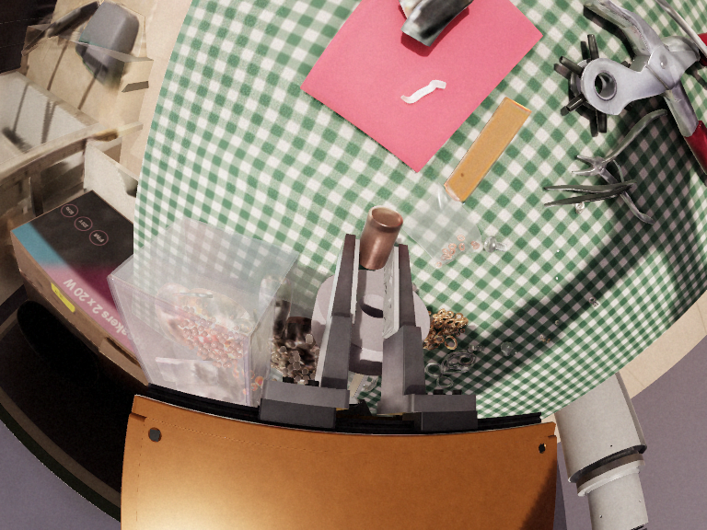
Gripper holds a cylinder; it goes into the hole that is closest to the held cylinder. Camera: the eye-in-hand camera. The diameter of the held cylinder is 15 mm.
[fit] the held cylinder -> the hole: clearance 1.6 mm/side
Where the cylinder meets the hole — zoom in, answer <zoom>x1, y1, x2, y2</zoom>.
<zoom>240, 200, 410, 370</zoom>
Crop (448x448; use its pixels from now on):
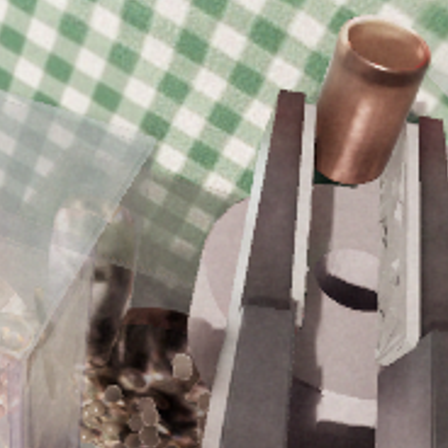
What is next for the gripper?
Tilt the cylinder's back end 2° left and 9° away from the camera, pivoting on its leading end. Shift the cylinder 10.4 mm right and 5.0 mm away from the camera. Then slide it straight in.
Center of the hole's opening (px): [358, 279]
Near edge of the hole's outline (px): [348, 308]
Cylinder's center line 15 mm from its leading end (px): [367, 93]
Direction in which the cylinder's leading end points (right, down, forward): [-0.22, 0.69, 0.69]
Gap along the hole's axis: 29.8 mm
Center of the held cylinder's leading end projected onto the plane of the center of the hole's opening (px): [303, 277]
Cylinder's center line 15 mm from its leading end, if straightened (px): [367, 84]
